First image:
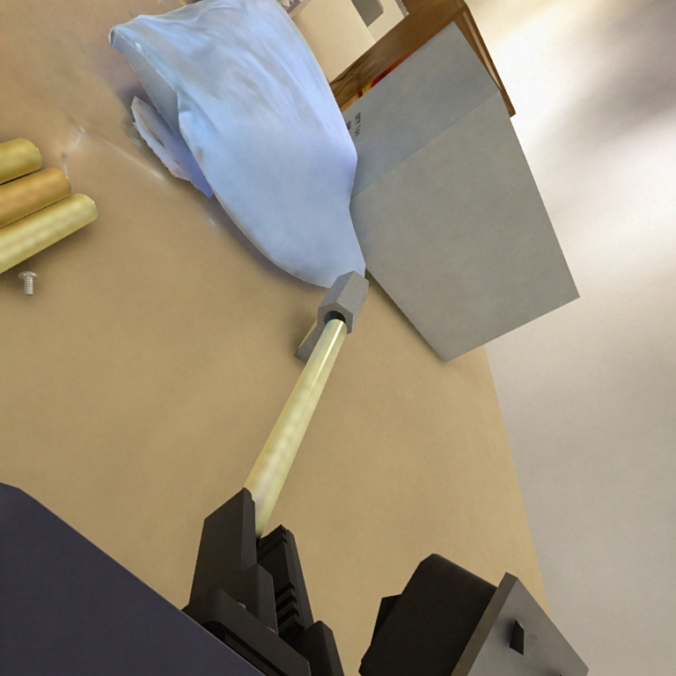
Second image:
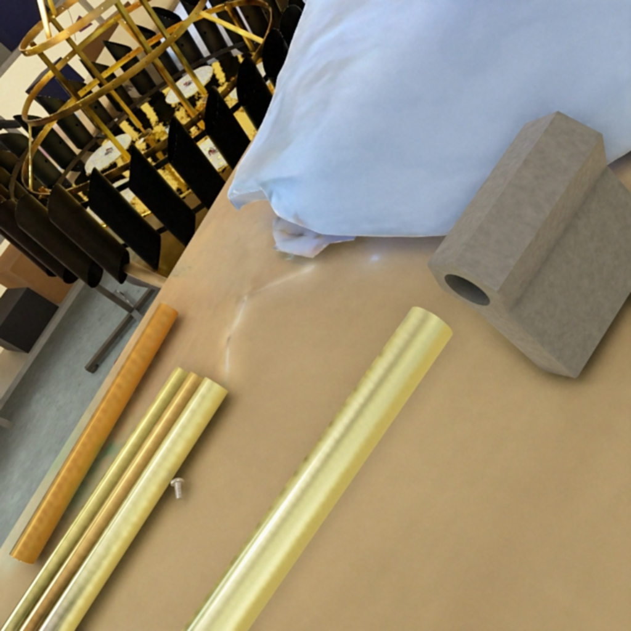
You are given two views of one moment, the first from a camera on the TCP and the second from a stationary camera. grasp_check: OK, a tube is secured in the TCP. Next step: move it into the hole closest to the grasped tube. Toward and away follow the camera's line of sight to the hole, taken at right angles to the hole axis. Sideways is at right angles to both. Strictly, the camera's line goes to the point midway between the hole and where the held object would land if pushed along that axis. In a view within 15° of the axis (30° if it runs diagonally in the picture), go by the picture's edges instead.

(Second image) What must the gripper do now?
Move the tube 3.0 mm right and 4.5 mm away from the camera. Then slide it straight in.
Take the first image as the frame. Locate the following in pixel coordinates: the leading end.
(336, 328)
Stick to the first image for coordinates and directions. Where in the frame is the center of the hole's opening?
(334, 320)
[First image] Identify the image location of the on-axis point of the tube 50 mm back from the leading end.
(314, 376)
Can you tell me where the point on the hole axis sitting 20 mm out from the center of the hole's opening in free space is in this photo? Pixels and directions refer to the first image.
(326, 336)
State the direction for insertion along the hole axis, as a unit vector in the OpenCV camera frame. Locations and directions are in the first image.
[0.24, -0.49, 0.84]
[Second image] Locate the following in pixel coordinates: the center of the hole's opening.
(466, 290)
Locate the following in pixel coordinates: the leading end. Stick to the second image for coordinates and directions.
(431, 321)
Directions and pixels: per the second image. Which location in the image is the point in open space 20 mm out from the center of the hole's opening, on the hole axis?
(427, 348)
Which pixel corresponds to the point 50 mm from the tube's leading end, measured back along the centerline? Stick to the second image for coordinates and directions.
(321, 478)
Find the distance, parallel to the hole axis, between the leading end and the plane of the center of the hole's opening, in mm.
14.1 mm
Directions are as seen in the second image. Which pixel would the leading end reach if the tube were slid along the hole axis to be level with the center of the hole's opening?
(460, 279)
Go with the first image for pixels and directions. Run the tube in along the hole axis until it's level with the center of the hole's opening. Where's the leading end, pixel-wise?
(342, 318)
